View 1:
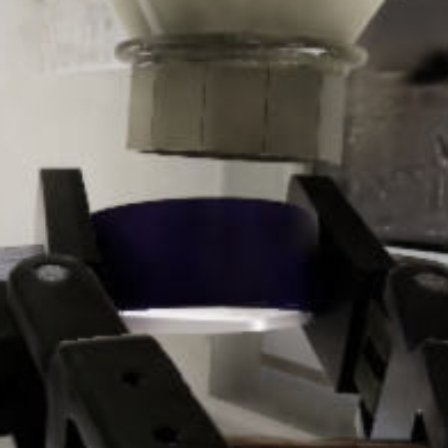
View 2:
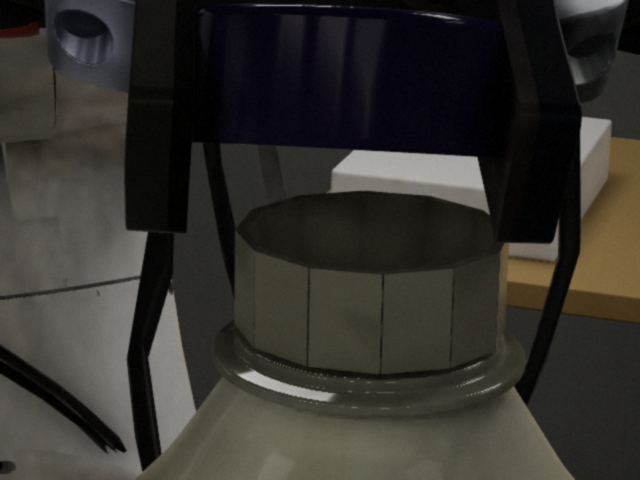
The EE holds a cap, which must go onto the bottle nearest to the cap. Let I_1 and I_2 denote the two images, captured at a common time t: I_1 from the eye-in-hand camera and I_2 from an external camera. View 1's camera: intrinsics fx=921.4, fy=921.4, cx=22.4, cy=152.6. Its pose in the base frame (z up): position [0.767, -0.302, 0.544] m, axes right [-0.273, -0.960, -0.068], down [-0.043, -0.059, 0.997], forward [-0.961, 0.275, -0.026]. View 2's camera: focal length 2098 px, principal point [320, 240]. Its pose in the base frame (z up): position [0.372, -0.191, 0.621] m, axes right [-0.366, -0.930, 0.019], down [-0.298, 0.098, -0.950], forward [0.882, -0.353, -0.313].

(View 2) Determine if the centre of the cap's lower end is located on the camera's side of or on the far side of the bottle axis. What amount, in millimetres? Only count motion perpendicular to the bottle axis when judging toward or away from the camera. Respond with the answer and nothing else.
camera's side, 4 mm
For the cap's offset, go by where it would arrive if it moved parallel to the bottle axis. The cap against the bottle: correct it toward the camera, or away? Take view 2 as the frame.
away
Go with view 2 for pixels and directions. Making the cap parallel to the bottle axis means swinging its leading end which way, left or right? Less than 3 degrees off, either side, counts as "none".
none
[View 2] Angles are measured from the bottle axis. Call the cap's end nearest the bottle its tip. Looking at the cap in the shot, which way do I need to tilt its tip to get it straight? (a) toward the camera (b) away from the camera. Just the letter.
b
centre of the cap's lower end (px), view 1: [192, 222]
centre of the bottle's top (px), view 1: [231, 157]
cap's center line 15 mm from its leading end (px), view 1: [196, 310]
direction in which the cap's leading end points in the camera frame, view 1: [0.02, -0.96, 0.29]
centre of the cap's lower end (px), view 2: [339, 151]
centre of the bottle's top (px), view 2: [373, 229]
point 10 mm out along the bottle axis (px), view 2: [375, 154]
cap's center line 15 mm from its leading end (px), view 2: [344, 31]
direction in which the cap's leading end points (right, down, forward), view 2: [-0.04, 1.00, 0.05]
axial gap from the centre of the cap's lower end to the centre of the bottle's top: 11 mm
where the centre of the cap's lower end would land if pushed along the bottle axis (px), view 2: [337, 238]
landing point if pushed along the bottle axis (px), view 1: [197, 155]
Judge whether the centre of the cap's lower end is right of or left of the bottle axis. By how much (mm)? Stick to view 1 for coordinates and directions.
left, 6 mm
